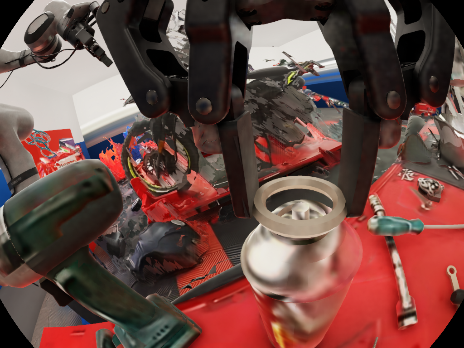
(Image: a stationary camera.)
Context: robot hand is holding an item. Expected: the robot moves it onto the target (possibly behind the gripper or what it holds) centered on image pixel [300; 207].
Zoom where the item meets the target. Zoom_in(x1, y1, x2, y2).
zoom_in(250, 130, 390, 270)
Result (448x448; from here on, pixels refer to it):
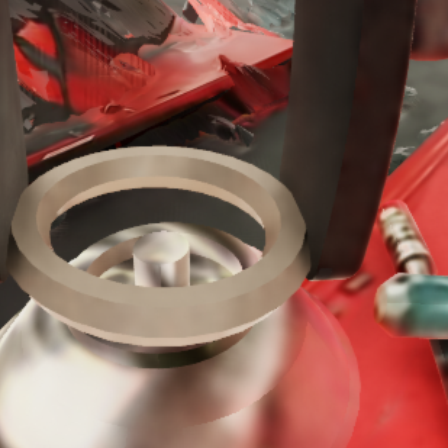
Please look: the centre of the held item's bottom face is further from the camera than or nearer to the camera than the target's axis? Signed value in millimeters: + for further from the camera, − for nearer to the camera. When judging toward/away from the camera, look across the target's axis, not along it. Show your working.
Bottom at [157, 245], target at [160, 247]
Gap along the axis ≈ 2.7 mm
Pushed straight on, it lands at [158, 261]
Its miss has a component of 14.2 px nearer to the camera
Scale that way ≈ 4.29 px/mm
Offset = 14.2 / 4.29 = 3.3 mm
Answer: -3.3
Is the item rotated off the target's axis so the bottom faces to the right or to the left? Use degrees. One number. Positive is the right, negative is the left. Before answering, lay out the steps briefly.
Bottom at [157, 245]
10 mm back along its center line: [160, 178]
If it were straight, that would be at [152, 179]
The difference has a component of 7.9 px to the right
At about 7.94 px/mm, that's 7.9 / 7.94 = 1.0 mm
Its tail end leans asin(1.0 / 10) = 6° that way, so its bottom points to the left
Answer: -6
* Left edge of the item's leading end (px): [10, 243]
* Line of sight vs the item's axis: 56°
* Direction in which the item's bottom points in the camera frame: [0.14, 0.91, 0.39]
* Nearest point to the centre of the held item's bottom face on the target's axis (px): [159, 231]
